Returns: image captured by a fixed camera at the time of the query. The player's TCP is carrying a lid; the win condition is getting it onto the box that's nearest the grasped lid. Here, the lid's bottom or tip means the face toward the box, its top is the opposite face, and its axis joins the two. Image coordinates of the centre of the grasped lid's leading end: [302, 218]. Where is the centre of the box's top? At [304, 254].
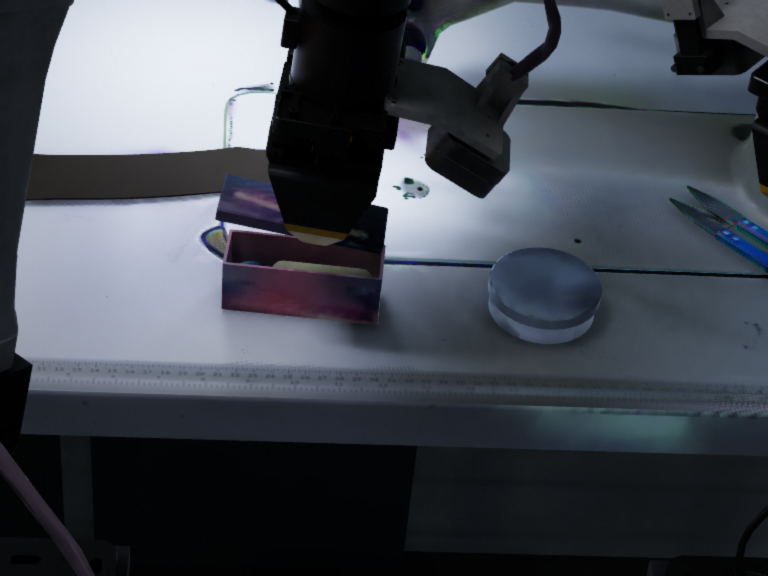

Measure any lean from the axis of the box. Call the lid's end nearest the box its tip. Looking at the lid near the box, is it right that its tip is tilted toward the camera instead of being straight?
Yes
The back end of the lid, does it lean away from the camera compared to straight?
Yes
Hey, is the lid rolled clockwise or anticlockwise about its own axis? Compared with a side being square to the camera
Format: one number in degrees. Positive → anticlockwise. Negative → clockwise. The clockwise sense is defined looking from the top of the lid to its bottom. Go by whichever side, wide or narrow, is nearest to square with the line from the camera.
1
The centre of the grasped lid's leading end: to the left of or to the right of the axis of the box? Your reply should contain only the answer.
Left
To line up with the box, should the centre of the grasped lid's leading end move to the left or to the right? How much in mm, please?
2.8 mm right
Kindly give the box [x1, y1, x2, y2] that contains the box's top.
[222, 229, 384, 279]
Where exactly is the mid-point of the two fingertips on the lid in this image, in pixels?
[319, 222]
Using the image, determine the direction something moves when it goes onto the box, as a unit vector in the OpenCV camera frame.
[-0.08, 0.76, 0.64]
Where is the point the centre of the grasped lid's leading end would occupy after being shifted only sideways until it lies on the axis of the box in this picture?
[306, 218]
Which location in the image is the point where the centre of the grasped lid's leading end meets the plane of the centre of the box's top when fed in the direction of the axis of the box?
[299, 254]
